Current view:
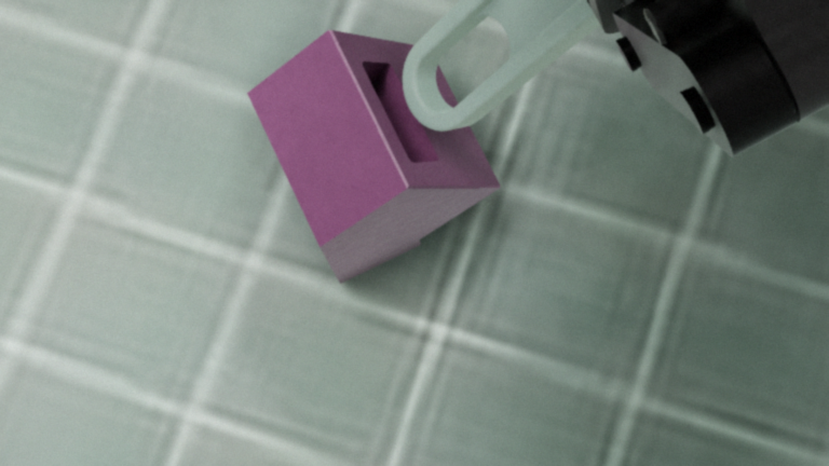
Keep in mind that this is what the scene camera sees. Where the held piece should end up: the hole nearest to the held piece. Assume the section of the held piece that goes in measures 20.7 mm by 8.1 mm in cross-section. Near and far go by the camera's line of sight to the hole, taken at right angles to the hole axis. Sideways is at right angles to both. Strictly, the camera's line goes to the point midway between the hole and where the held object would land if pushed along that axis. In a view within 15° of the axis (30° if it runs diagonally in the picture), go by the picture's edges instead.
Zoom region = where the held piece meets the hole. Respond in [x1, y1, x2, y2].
[330, 0, 600, 270]
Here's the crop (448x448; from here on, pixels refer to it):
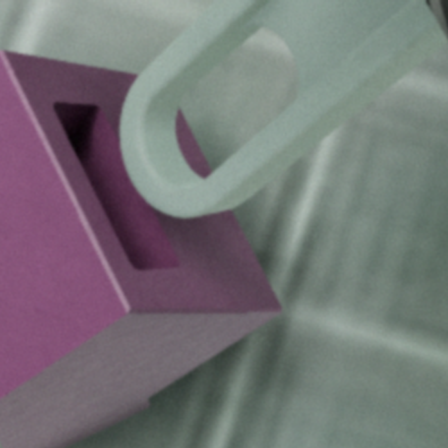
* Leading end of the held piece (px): [145, 176]
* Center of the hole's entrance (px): [116, 185]
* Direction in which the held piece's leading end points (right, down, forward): [-0.62, 0.48, 0.63]
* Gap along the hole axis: 2.4 mm
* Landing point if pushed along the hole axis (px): [131, 186]
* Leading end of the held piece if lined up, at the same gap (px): [130, 175]

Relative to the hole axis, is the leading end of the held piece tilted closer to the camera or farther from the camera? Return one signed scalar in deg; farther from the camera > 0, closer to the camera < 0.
11.2

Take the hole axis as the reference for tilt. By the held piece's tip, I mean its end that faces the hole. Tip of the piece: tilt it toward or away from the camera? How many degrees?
Toward, 11.2°

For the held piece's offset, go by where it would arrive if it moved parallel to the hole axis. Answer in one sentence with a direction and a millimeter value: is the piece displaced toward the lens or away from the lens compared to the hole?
It is displaced 3.6 mm away from the lens.

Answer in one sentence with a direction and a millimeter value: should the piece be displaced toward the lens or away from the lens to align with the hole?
It should be displaced 3.6 mm toward the lens.
